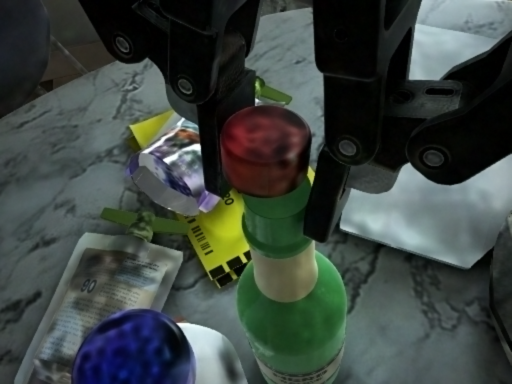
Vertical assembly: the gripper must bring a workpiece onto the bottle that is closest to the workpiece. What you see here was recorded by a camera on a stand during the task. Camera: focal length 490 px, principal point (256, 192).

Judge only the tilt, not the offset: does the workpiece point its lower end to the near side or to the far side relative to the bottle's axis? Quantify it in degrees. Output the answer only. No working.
Near side, 7°
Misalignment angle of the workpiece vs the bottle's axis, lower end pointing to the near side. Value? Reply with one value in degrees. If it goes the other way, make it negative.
7
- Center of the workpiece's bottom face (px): (265, 165)
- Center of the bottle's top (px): (276, 188)
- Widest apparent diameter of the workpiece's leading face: 86 px
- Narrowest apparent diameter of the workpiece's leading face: 62 px
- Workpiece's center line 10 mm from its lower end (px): (265, 139)
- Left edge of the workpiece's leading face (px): (222, 167)
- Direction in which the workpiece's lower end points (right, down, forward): [0.01, 0.65, 0.76]
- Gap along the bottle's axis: 11.4 mm
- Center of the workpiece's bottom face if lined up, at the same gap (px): (275, 166)
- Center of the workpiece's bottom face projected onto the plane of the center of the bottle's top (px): (267, 188)
